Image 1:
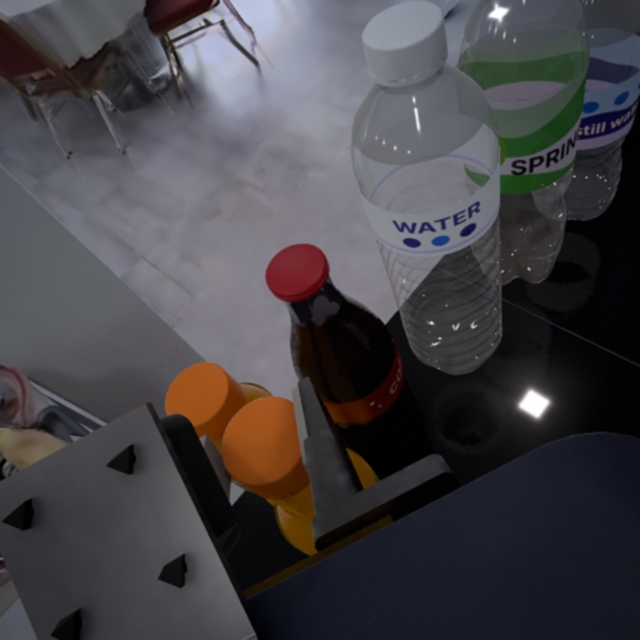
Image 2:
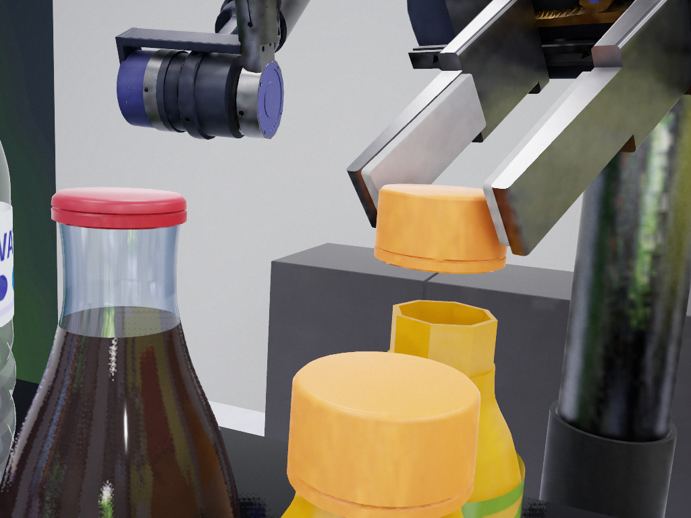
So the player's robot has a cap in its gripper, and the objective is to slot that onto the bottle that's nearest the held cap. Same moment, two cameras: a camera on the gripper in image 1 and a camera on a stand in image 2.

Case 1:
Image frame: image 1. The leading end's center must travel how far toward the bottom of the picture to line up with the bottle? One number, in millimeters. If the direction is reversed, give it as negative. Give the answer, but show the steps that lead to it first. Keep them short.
Leading end at (281, 454), bottle at (295, 473)
Gap along the axis ≈ 13.6 mm
Pushed straight on, it lands at (294, 465)
Its miss has a component of 8.0 px toward the top of the picture
Scale that way ≈ 2.58 px/mm
Offset = 8.0 / 2.58 = 3.1 mm
Answer: +3.1
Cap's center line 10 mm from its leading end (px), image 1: (271, 445)
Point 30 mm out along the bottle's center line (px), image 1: (265, 448)
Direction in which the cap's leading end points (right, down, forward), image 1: [0.30, 0.52, 0.80]
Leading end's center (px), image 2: (438, 260)
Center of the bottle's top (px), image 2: (443, 312)
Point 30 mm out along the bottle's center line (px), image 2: (453, 195)
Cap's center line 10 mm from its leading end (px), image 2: (442, 221)
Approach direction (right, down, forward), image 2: [-0.06, 0.98, 0.18]
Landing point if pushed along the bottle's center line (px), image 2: (434, 313)

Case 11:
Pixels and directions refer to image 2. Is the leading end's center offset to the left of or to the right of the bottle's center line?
Left

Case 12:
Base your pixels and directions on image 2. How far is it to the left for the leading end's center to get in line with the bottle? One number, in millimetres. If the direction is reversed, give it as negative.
-2.3
